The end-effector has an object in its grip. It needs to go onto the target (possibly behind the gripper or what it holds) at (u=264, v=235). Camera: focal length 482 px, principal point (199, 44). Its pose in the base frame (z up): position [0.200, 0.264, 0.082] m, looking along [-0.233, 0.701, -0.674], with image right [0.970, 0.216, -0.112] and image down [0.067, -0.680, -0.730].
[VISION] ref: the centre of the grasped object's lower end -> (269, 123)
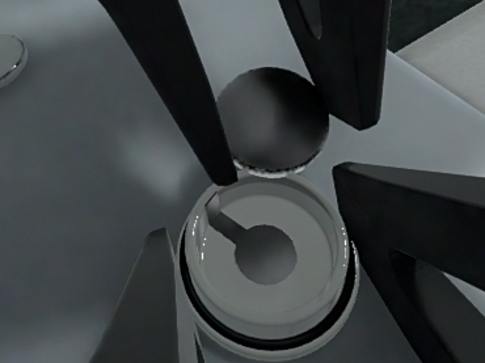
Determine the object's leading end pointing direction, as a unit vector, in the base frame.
[-0.06, 0.25, -0.96]

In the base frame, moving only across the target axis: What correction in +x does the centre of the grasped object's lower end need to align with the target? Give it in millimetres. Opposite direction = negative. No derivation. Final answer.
1.3

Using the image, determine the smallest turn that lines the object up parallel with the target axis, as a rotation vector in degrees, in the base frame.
[-15, -4, 0]

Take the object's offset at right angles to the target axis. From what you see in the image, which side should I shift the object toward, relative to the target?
The left

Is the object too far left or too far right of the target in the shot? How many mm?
Right, 1.4 mm

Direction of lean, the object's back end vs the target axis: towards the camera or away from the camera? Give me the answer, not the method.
Towards

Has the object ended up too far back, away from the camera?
Yes

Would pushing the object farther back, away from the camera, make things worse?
Yes

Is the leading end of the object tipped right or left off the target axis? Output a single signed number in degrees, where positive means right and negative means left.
-2

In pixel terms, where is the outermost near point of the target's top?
(266, 326)

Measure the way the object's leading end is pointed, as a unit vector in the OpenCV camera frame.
[0.10, 0.53, 0.84]

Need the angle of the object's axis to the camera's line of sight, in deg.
23

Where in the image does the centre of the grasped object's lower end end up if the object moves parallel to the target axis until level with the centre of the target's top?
(270, 136)
